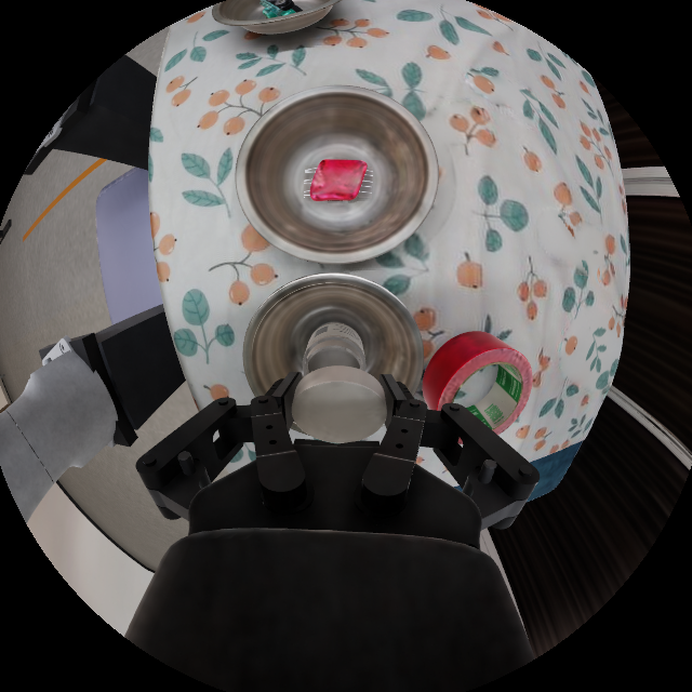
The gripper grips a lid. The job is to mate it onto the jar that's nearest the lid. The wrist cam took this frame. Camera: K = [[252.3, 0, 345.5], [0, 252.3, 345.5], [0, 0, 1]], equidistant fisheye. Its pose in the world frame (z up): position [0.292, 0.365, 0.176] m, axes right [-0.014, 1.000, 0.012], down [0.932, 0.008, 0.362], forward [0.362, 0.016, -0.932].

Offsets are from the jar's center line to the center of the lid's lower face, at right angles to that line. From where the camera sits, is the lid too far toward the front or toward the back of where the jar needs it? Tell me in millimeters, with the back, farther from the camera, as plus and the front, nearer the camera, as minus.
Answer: -3.4 mm
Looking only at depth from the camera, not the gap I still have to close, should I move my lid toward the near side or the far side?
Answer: Toward the far side.
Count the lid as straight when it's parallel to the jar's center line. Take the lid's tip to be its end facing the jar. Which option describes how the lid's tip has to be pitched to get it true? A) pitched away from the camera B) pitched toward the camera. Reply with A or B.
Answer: A
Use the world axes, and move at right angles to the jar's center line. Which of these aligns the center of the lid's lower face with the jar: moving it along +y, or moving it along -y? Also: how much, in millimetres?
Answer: 4.7 mm -y
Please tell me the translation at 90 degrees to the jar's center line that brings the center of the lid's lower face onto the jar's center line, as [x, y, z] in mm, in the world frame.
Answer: [3.2, -4.7, 0.0]
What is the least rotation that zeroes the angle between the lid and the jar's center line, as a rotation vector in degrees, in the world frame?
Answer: [-1, -13, 0]
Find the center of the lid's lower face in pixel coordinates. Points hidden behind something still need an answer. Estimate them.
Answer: (339, 400)
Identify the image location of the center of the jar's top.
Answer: (333, 373)
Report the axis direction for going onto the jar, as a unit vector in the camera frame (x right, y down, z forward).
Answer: [-0.01, -0.36, 0.93]
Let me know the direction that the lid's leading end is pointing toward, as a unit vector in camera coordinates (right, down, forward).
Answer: [0.01, -0.56, 0.83]
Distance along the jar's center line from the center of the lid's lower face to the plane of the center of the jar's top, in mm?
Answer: 39.1 mm
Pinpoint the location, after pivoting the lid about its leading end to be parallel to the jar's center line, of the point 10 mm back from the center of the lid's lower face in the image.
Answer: (339, 410)
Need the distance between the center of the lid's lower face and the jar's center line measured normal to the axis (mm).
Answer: 5.7
